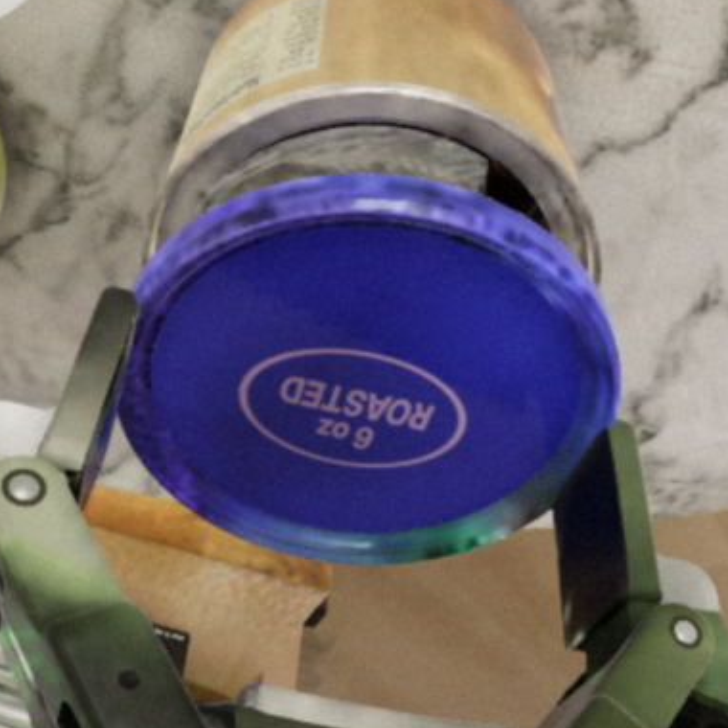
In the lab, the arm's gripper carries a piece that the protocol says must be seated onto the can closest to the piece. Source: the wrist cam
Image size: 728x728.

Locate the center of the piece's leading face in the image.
[364, 386]

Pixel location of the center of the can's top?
[370, 292]

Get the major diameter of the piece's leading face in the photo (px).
499

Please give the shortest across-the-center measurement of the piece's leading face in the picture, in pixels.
365

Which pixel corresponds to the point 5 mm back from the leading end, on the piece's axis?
[363, 406]

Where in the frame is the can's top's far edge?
[363, 443]

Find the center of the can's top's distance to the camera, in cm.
18.2 cm

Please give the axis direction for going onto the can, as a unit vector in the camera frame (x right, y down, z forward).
[0.09, -0.55, 0.83]

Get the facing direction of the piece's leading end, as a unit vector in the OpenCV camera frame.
[0.10, -0.51, 0.85]

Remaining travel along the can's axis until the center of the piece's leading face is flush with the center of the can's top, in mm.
19.6 mm

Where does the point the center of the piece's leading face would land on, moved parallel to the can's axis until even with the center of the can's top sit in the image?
[368, 310]

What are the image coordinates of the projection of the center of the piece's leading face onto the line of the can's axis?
[367, 368]

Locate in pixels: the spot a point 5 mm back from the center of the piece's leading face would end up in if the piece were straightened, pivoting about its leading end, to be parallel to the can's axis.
[363, 407]

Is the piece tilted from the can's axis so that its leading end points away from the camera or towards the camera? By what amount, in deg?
2.5° away

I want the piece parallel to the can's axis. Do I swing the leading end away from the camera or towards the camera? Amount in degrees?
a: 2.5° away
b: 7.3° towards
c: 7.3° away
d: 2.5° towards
d

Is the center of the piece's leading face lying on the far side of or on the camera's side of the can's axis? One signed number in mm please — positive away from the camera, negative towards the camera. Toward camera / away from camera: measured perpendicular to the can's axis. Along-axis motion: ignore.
4.3

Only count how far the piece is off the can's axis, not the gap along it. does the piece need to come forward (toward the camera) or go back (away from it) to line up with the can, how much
forward, 4.3 mm
